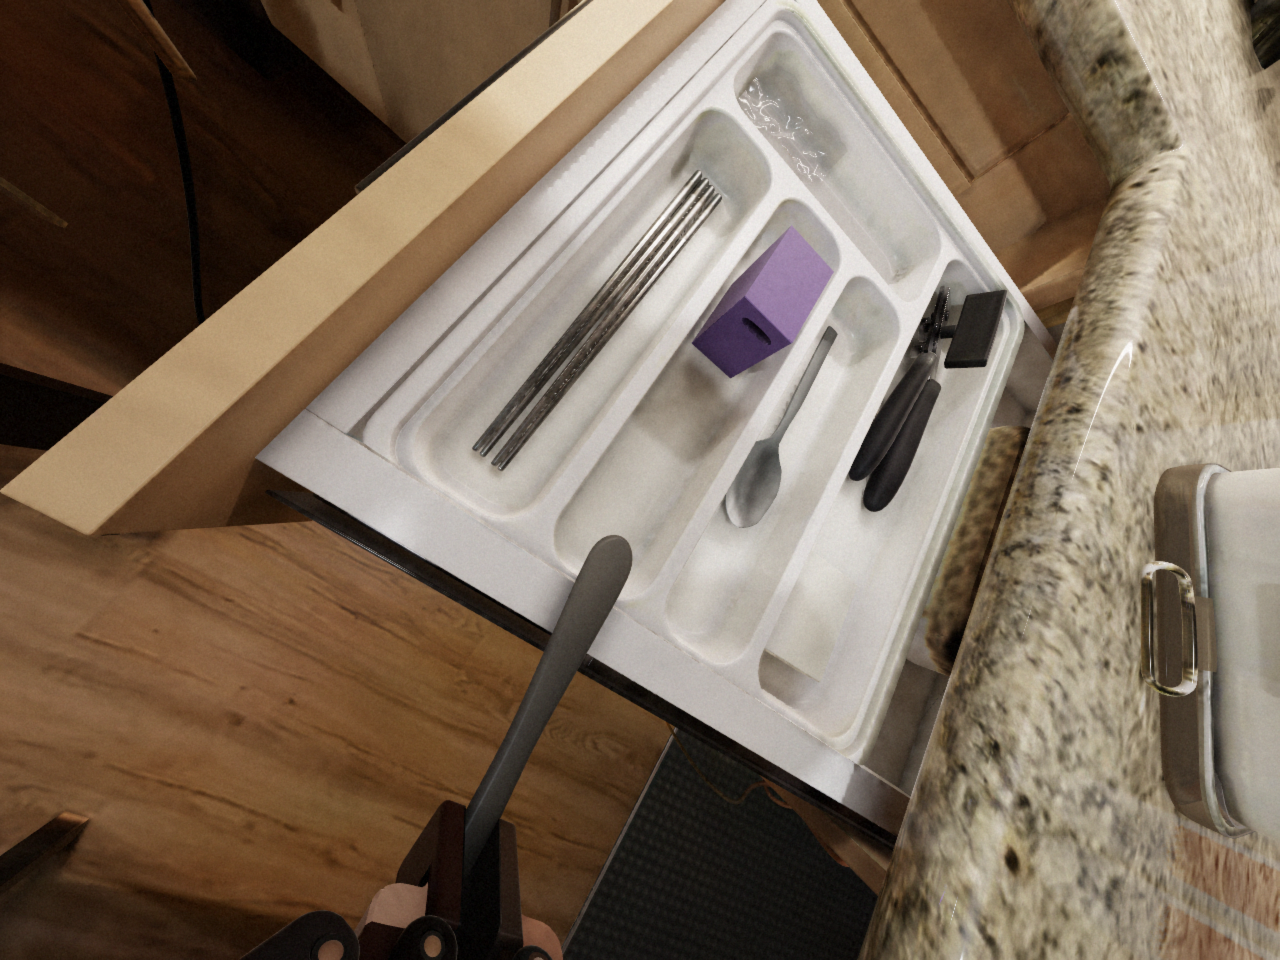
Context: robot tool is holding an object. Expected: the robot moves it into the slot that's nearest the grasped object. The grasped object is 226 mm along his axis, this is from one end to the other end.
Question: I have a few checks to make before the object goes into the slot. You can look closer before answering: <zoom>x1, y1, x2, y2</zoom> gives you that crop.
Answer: <zoom>430, 230, 930, 730</zoom>
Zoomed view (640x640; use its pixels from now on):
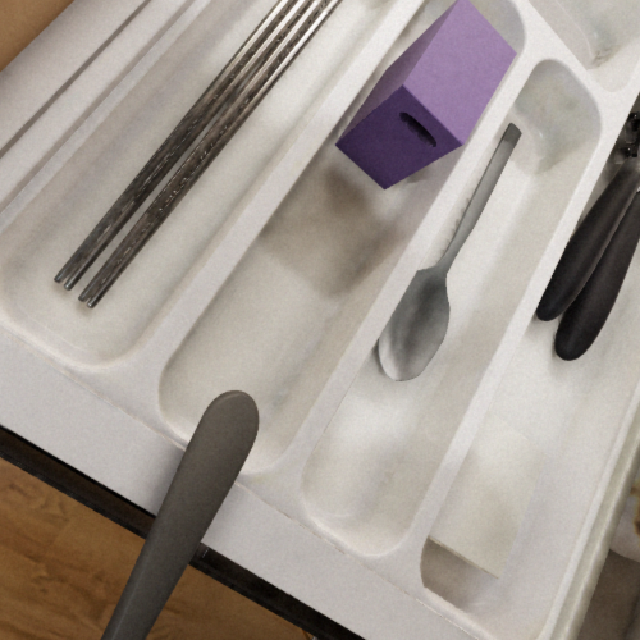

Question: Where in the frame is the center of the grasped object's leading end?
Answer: [247, 393]

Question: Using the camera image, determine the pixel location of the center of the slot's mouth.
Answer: [418, 130]

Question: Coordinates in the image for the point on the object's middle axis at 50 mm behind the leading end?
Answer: [170, 541]

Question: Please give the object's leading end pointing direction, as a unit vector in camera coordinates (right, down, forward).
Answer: [0.42, -0.78, 0.46]

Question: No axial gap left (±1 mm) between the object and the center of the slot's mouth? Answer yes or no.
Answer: No

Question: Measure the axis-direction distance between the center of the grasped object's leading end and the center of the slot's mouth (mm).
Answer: 131 mm

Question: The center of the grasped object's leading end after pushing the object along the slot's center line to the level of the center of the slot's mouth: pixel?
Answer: [418, 122]

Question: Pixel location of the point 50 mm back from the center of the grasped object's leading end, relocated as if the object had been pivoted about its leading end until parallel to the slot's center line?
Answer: [160, 531]

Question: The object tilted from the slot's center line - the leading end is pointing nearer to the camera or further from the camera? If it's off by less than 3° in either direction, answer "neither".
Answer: Further

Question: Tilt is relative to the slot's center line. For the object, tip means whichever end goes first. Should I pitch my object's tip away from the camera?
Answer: No.

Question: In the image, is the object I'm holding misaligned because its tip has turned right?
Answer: No

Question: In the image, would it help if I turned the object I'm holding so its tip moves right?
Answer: Yes

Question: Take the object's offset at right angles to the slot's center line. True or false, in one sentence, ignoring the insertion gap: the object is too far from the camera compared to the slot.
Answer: False, it is not too far from the camera.

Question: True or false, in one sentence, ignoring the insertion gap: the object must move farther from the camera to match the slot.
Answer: True, it must move farther from the camera.
